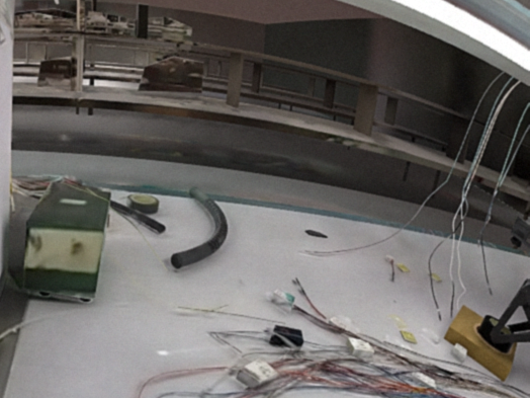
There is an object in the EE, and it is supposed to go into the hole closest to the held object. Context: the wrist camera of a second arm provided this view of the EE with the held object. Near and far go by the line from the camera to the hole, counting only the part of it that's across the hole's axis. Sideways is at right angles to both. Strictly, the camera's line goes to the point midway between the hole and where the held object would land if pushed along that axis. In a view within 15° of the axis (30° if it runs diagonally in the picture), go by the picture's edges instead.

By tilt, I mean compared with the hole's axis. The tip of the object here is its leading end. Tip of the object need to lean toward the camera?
No

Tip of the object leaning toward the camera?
Yes

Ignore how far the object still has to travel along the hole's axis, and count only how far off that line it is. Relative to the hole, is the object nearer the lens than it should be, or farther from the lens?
Nearer
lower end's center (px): (493,340)
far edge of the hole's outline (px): (496,332)
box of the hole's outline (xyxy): [476, 325, 509, 352]
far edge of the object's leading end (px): (495,335)
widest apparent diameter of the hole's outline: 39 px
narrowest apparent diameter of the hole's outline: 14 px
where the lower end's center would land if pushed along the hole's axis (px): (492,342)
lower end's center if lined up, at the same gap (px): (493,337)
